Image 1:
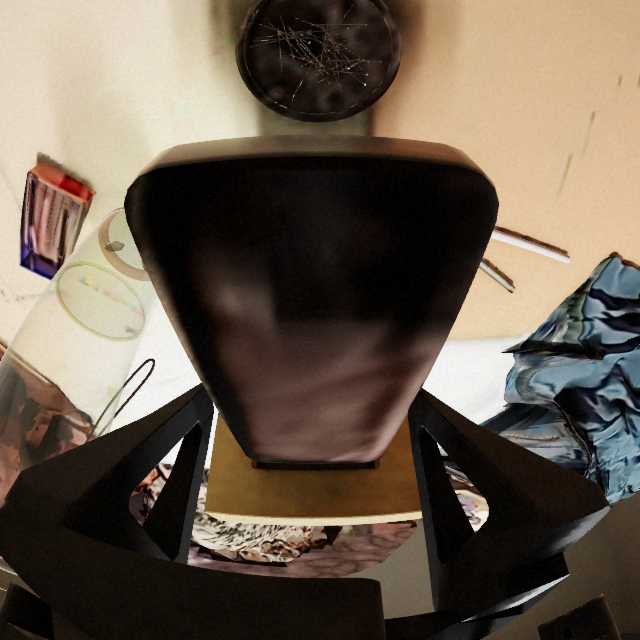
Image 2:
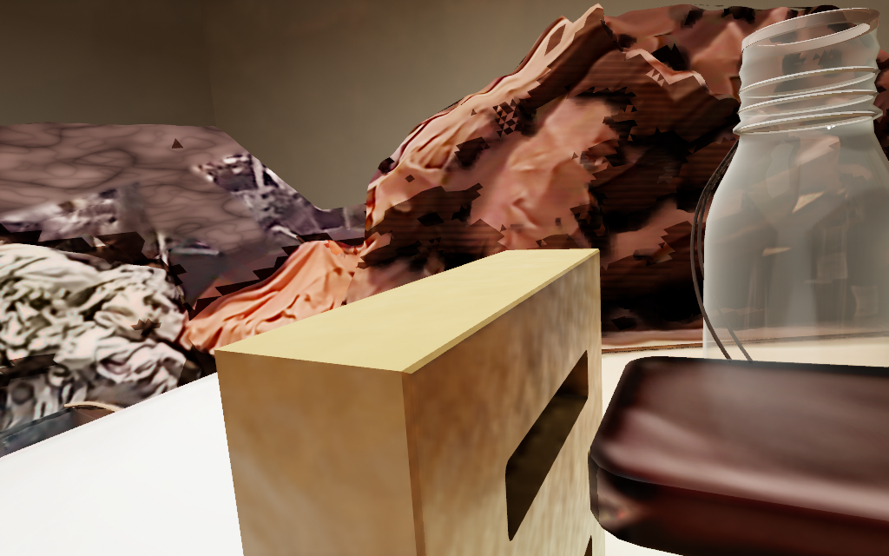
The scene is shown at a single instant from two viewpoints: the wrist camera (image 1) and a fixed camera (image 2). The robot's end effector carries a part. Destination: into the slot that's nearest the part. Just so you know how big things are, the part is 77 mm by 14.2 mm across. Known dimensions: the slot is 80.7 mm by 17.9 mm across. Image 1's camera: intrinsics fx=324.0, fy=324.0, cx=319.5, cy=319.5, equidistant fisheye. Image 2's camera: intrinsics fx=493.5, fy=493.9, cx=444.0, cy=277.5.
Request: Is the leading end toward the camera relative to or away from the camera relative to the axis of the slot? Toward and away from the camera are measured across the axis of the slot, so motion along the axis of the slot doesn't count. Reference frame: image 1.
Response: toward
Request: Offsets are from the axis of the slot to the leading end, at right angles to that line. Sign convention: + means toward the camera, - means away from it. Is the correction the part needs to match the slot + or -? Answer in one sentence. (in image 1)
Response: The correction is -.
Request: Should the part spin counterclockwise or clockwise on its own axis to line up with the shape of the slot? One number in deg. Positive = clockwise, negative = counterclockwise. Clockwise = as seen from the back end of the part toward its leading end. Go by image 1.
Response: 0
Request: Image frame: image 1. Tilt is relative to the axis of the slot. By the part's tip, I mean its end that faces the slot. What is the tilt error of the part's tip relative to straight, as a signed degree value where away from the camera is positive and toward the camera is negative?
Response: +2°
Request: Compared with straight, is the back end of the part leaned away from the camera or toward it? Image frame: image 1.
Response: Toward the camera
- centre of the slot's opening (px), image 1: [315, 457]
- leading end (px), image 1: [314, 453]
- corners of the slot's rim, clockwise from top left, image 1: [253, 443], [377, 442], [380, 468], [250, 468]
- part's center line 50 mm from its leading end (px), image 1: [313, 420]
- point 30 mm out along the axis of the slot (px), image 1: [315, 440]
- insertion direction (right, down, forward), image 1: [-0.01, 0.68, 0.73]
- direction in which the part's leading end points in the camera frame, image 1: [-0.01, 0.66, 0.75]
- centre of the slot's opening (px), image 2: [557, 422]
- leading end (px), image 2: [610, 421]
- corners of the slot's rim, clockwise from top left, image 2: [587, 347], [588, 397], [508, 546], [504, 465]
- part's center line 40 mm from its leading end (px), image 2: [796, 442]
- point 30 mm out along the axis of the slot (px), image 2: [679, 440]
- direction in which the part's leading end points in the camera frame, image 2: [-0.89, 0.02, 0.46]
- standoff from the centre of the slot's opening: 13.6 mm
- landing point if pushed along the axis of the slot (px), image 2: [558, 414]
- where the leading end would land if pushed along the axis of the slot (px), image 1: [314, 460]
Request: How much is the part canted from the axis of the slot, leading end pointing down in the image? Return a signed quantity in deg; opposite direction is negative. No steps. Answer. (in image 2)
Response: 2
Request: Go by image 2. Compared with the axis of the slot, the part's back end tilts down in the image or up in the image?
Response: up
